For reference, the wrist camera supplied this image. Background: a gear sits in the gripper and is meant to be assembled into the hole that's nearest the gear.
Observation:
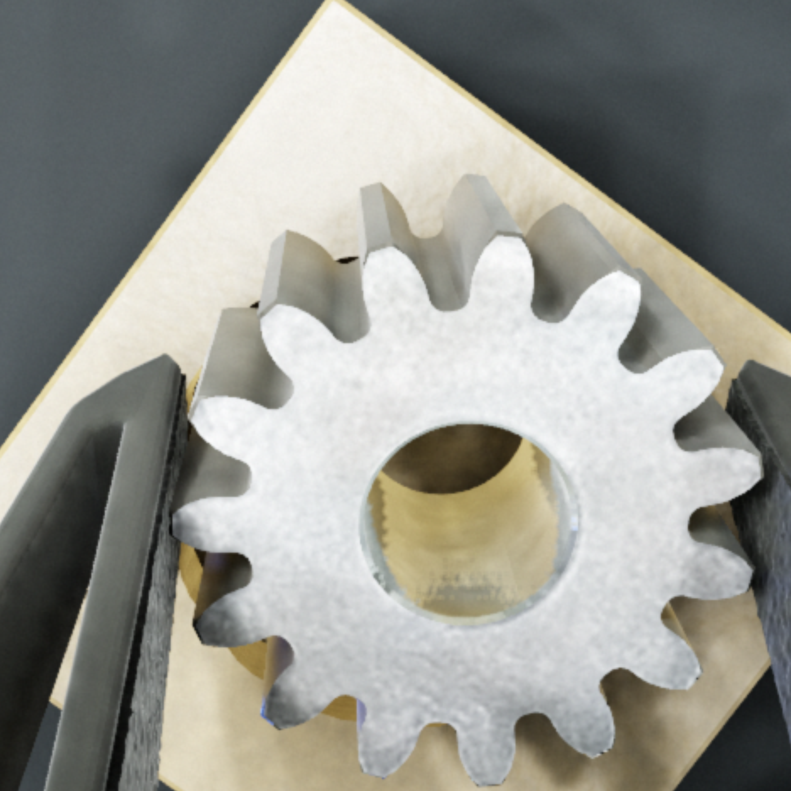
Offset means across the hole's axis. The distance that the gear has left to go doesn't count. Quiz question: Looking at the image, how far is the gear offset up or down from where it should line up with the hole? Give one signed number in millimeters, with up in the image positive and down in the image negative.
+8.1 mm
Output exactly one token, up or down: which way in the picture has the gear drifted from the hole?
up
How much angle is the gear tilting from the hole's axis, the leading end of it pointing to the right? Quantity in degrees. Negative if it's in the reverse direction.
-1
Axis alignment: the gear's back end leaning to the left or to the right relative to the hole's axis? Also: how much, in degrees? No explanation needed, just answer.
right, 1°
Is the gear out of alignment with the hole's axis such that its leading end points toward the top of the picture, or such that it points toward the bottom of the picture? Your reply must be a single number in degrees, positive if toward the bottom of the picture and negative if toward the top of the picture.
-10
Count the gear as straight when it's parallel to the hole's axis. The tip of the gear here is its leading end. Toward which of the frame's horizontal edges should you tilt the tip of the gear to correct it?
Toward the bottom edge
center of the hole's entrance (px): (406, 491)
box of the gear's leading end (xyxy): [202, 176, 681, 633]
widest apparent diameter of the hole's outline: 482 px
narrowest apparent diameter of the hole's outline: 472 px
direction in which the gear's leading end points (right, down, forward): [-0.03, -0.25, 0.97]
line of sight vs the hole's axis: 11°
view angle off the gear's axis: 19°
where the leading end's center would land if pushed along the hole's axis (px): (438, 403)
